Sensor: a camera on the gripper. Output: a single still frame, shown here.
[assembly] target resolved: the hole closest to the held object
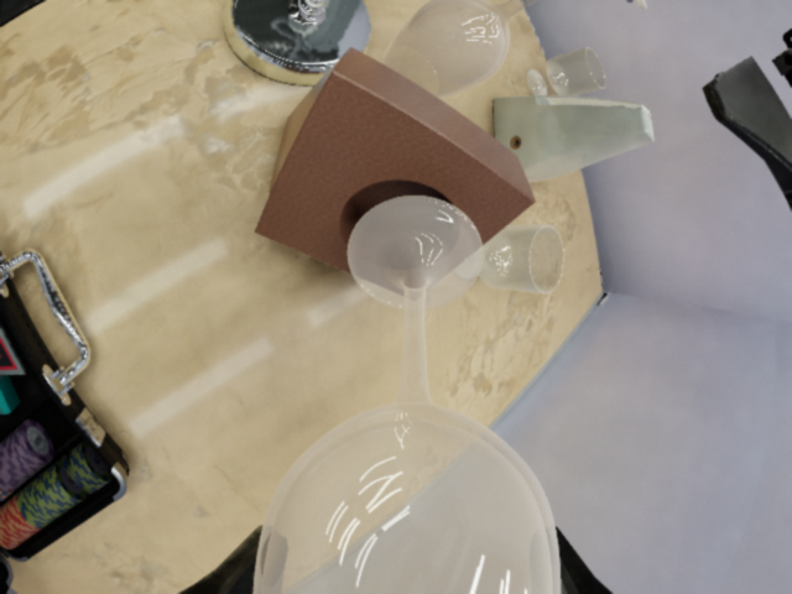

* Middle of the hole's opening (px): (399, 230)
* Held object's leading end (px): (415, 256)
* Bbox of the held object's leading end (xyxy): [348, 194, 482, 307]
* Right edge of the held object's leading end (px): (481, 260)
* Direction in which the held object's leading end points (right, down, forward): [0.05, -0.63, 0.77]
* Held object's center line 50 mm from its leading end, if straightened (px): (413, 339)
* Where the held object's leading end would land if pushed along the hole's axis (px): (415, 217)
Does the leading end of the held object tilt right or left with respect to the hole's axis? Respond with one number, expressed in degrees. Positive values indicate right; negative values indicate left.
0
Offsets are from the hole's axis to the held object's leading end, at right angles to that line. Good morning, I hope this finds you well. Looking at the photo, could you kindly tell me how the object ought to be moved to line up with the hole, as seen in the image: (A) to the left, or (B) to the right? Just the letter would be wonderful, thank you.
A
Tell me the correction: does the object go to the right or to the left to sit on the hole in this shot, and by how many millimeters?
To the left, 9.5 millimeters
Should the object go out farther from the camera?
Yes
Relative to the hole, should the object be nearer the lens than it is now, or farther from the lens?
Farther
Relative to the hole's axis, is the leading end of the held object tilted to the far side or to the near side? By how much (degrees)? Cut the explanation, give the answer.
Far side, 14°
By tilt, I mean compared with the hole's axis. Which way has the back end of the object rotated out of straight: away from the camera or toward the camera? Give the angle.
Toward the camera, 14°
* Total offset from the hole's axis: 14.4 mm
